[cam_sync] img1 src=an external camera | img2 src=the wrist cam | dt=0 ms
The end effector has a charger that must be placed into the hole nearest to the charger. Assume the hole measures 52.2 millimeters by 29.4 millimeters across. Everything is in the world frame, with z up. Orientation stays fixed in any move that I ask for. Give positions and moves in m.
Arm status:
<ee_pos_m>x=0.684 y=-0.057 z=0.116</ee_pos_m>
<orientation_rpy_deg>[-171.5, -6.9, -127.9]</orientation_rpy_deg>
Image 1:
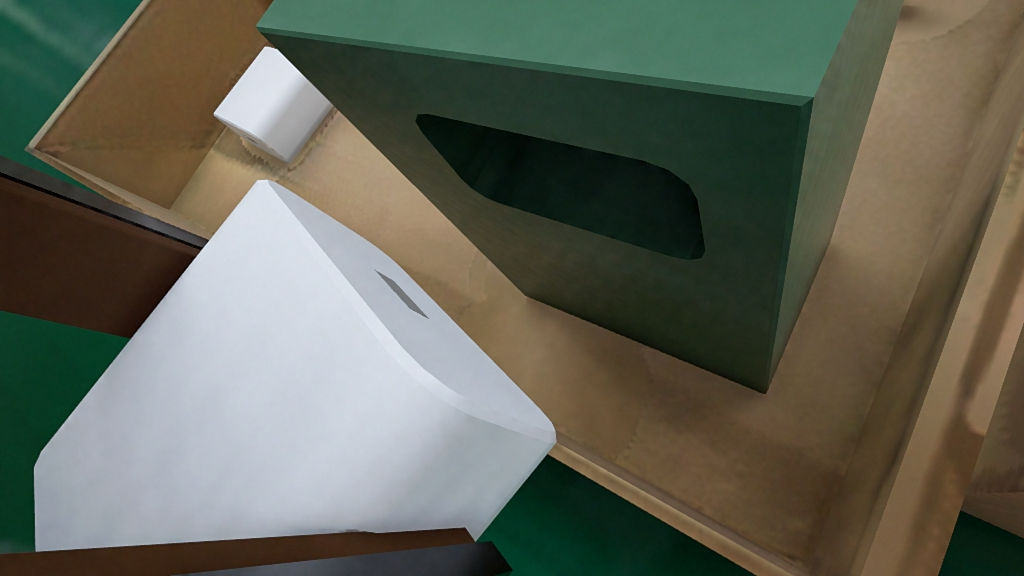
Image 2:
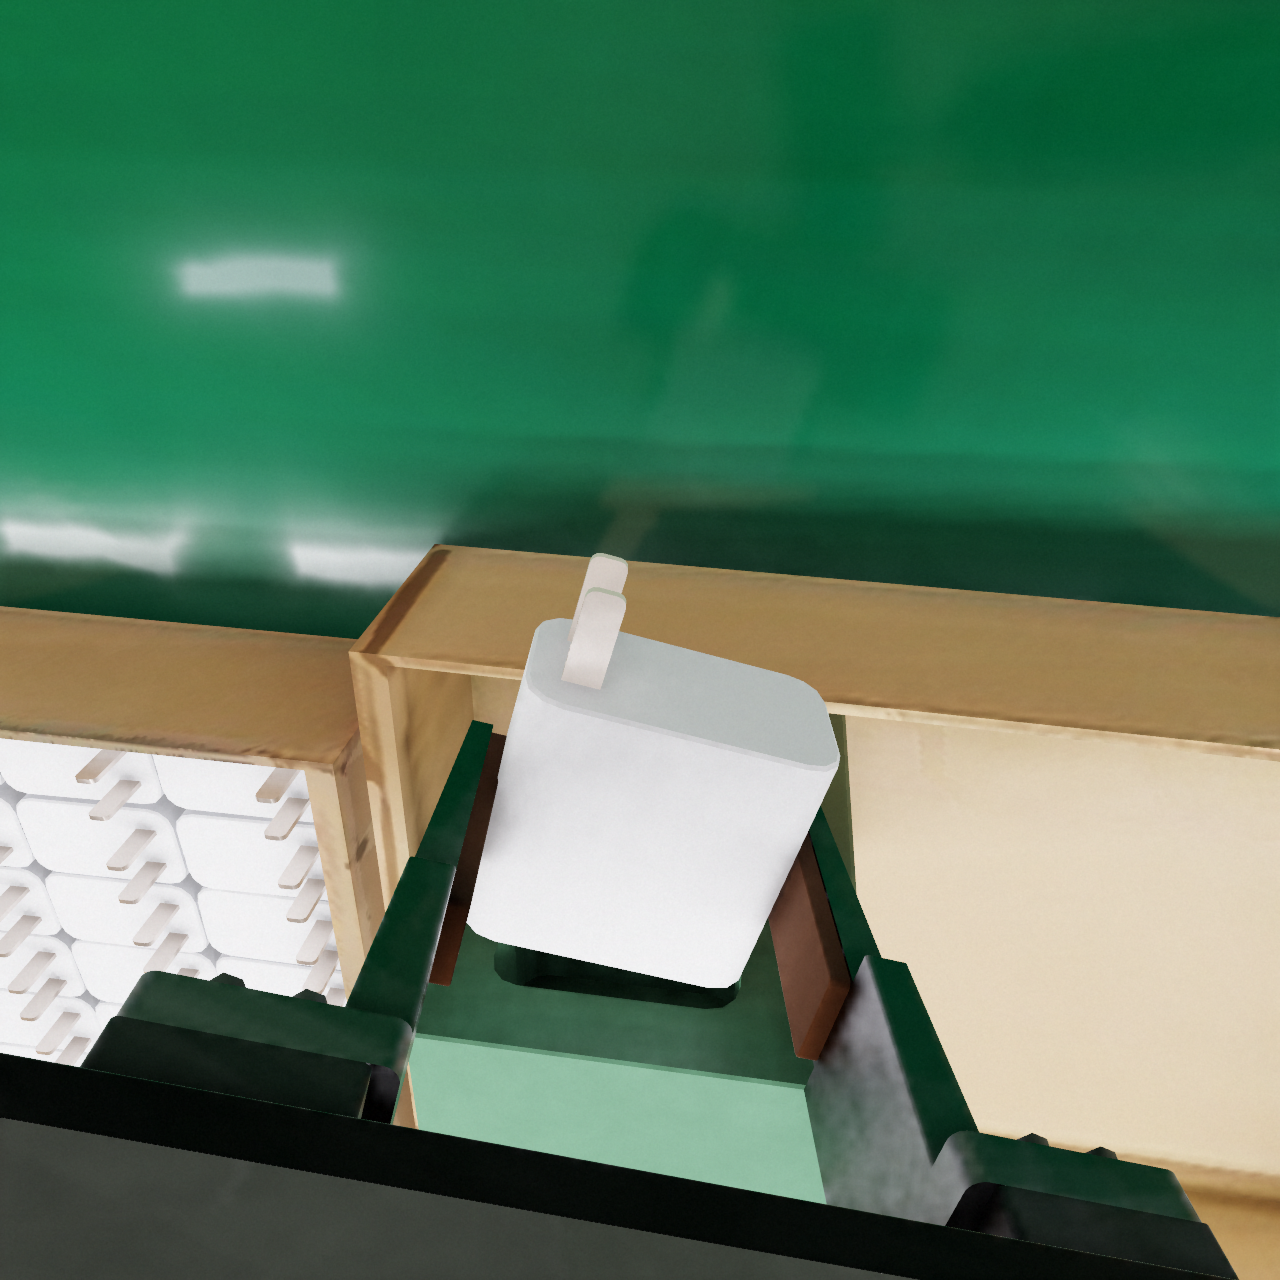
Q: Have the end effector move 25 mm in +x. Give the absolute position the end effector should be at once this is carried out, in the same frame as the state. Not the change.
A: x=0.709 y=-0.057 z=0.116
